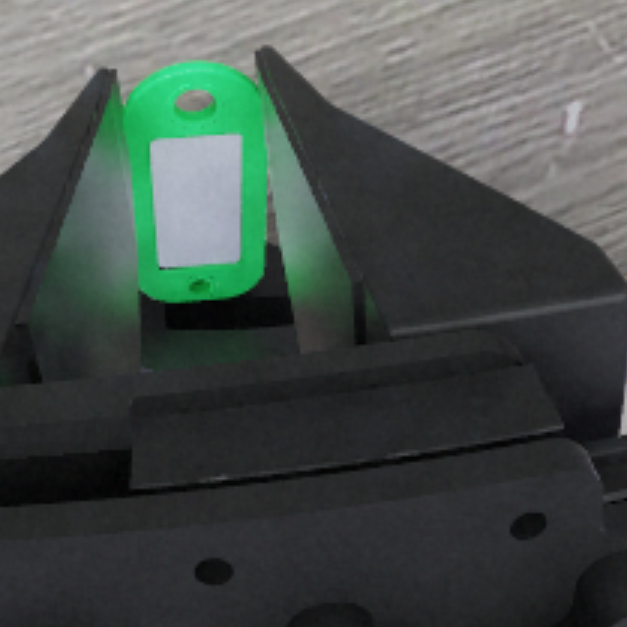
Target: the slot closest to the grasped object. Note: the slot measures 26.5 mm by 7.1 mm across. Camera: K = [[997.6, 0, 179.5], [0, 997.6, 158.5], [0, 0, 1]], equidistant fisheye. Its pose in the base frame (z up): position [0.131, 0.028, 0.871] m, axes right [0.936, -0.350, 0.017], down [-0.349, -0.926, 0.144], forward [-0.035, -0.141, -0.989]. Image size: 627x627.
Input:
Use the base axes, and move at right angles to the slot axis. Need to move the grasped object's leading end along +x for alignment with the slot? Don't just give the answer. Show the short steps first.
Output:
Move right ≈ 6.8 mm, along [0.94, -0.35, 0.06]
Move farther from the camera ≈ 0.5 mm, along [0.24, 0.52, -0.82]
x: 6.8 × 0.94 + 0.5 × 0.24 = 6.5 mm
So: Yes
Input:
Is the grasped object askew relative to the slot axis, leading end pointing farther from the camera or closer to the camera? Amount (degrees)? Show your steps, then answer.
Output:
Leading end at (200, 296)
30 mm back along its center line: (196, 168)
If it were straight, that would be at (198, 173)
The difference has a component of 4.6 px farther from the camera
At about 4.51 px/mm, that's 4.6 / 4.51 = 1.0 mm
Its rear end leans asin(1.0 / 30) = 2° that way, so its leading end points closer to the camera
So: 2 degrees closer
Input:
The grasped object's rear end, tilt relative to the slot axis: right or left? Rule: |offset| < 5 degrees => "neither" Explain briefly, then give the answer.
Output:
Leading end at (200, 296)
30 mm back along its center line: (196, 168)
If it were straight, that would be at (198, 173)
The difference has a component of 2.1 px left
At about 6.52 px/mm, that's 2.1 / 6.52 = 0.3 mm
Its rear end leans asin(0.3 / 30) = 1° that way, so its leading end points right
So: neither
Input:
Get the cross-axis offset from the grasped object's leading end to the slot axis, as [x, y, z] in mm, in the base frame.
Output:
[6.5, -2.1, 0.0]
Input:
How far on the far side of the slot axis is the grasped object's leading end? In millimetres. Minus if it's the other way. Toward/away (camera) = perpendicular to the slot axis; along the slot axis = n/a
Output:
-0.5
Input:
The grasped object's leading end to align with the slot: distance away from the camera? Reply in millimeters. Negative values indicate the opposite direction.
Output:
+0.5
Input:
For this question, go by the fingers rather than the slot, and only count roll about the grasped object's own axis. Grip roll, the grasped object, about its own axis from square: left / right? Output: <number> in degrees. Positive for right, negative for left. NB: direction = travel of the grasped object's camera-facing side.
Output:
+2
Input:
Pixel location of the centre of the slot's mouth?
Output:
(238, 313)
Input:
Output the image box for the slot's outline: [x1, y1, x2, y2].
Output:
[164, 295, 313, 330]
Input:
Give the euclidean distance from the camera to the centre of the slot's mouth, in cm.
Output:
17.9 cm
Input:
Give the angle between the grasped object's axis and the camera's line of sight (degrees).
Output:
41
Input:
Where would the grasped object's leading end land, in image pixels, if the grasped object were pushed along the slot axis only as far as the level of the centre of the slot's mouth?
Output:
(200, 315)
